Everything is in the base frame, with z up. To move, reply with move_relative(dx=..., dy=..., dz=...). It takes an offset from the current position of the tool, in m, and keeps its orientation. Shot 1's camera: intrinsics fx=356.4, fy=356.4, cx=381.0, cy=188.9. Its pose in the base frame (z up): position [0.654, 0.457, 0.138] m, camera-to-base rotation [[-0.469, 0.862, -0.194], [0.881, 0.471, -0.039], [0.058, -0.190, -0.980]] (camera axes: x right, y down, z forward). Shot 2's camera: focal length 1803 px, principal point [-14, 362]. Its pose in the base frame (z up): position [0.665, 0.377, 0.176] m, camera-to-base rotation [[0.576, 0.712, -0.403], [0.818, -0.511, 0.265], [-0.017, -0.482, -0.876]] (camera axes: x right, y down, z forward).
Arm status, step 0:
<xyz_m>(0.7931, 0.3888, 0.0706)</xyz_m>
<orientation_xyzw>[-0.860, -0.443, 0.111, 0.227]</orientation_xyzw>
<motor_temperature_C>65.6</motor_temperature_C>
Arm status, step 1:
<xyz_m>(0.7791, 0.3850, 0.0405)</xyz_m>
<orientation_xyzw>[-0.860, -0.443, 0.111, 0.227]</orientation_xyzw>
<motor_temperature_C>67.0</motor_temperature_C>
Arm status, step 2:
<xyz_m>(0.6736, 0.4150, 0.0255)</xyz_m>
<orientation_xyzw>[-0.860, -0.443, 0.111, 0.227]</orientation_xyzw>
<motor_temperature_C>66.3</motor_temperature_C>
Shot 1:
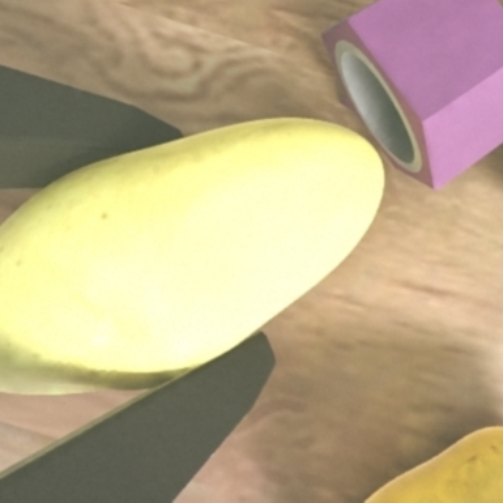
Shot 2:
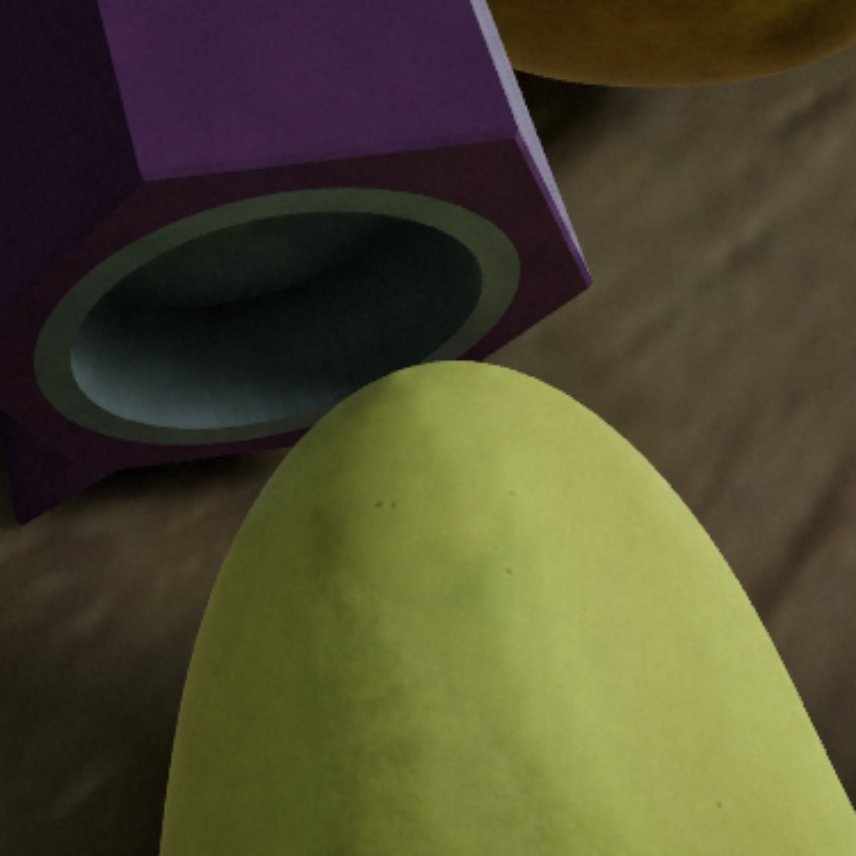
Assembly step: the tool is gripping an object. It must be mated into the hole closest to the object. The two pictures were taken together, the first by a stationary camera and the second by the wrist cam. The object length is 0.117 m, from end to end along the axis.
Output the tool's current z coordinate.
0.0255 m
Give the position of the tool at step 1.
(0.7791, 0.3850, 0.0405)
